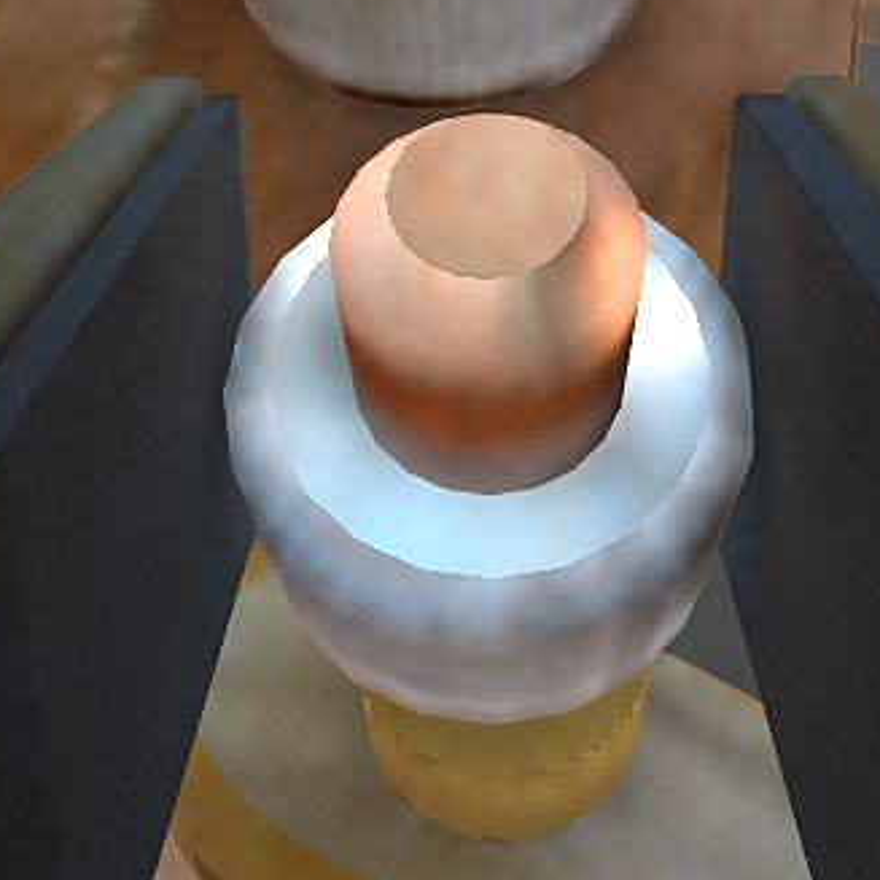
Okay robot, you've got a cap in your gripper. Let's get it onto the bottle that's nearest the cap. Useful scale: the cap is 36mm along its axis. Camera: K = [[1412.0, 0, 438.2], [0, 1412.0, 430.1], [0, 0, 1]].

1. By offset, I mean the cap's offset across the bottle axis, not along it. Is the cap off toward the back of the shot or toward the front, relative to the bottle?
Toward the front

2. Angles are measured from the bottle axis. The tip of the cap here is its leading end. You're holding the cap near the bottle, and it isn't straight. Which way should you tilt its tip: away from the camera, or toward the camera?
toward
